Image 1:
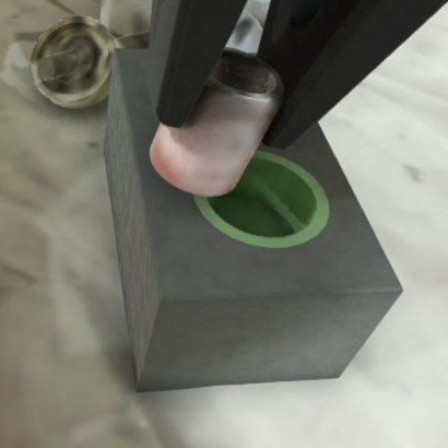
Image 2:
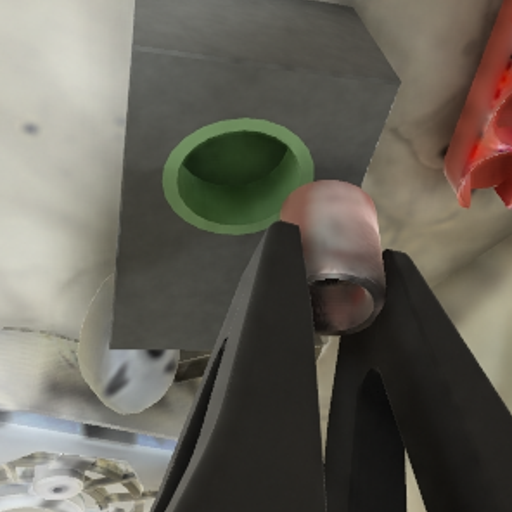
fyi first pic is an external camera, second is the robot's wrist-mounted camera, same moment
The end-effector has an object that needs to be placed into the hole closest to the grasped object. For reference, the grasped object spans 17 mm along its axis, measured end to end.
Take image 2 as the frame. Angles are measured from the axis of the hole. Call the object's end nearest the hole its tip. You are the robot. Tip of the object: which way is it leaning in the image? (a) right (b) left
a

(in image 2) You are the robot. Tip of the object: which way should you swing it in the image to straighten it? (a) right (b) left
b

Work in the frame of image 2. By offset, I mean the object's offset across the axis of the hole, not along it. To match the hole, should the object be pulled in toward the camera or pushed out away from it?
Pulled in

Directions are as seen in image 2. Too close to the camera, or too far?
Too far.

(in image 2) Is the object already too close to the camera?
No

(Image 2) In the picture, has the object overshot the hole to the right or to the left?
It has overshot to the right.
